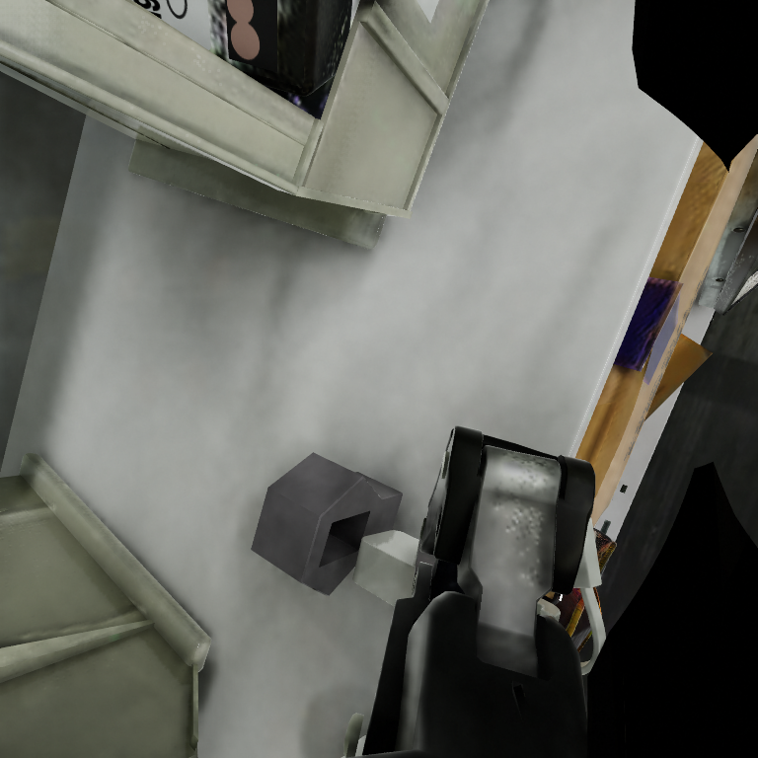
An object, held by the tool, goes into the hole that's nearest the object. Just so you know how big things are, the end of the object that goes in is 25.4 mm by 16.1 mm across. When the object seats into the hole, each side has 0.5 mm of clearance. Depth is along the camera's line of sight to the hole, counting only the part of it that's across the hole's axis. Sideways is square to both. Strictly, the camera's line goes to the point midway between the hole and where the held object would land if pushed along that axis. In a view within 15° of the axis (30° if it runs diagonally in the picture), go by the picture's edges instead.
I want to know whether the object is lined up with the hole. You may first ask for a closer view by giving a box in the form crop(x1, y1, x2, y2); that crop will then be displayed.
crop(280, 480, 430, 630)
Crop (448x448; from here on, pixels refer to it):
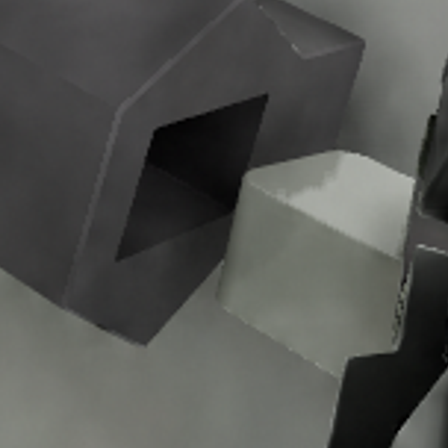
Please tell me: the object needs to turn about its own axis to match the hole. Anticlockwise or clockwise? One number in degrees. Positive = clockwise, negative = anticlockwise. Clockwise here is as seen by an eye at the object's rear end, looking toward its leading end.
0
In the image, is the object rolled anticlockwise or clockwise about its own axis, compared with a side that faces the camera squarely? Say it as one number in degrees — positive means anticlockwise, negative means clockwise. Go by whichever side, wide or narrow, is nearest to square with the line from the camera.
25
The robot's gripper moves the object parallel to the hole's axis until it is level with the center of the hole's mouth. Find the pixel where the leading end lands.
(235, 193)
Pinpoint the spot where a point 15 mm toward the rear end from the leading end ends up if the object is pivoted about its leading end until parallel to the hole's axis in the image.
(373, 272)
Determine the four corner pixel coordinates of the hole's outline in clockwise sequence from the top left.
(153, 128), (270, 92), (234, 211), (114, 263)
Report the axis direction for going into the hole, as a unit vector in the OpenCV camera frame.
[-0.82, -0.28, 0.50]
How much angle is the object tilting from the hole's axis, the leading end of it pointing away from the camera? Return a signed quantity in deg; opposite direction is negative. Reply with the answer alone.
9
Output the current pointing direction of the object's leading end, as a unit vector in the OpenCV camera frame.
[-0.76, -0.19, 0.62]
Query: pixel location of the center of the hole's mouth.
(196, 172)
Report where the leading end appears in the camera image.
(276, 217)
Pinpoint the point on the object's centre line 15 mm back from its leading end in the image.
(367, 266)
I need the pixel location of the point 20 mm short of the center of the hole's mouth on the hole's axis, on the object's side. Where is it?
(328, 247)
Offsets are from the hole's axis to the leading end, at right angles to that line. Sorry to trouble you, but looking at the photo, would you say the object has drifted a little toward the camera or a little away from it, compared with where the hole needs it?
away
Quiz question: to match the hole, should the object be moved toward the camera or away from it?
Toward it
